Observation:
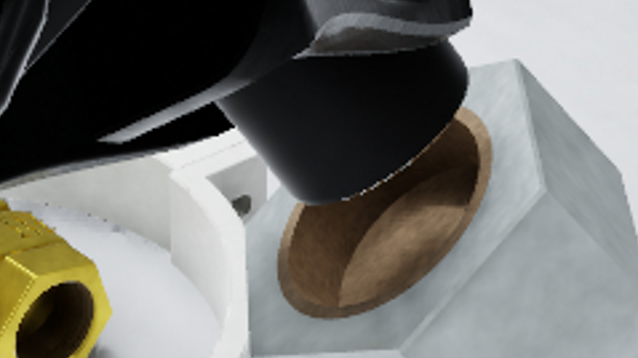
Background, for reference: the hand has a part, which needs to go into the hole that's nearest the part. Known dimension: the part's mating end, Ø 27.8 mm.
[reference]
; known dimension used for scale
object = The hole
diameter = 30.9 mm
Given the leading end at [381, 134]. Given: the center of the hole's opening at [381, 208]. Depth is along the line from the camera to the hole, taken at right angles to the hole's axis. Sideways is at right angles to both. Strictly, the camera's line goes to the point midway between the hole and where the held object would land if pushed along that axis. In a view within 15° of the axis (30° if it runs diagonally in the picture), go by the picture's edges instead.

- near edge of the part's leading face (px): [416, 164]
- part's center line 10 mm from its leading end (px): [336, 76]
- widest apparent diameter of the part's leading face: 218 px
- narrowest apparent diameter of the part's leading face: 85 px
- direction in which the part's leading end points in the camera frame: [0.60, 0.71, 0.37]
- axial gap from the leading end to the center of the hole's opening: 10 mm
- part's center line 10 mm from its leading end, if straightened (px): [333, 87]
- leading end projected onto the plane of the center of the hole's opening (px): [425, 179]

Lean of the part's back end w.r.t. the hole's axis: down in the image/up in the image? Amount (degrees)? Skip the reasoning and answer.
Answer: up, 7°

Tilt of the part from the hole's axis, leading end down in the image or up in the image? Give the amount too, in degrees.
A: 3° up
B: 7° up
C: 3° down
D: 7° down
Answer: D

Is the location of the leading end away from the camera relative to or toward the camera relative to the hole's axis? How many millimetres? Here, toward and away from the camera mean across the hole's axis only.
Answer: toward, 2 mm

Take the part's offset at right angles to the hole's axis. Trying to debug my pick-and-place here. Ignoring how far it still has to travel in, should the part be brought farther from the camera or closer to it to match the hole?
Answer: Farther

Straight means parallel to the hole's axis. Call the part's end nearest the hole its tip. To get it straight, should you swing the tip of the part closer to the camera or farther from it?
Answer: farther

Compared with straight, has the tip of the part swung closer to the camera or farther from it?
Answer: closer
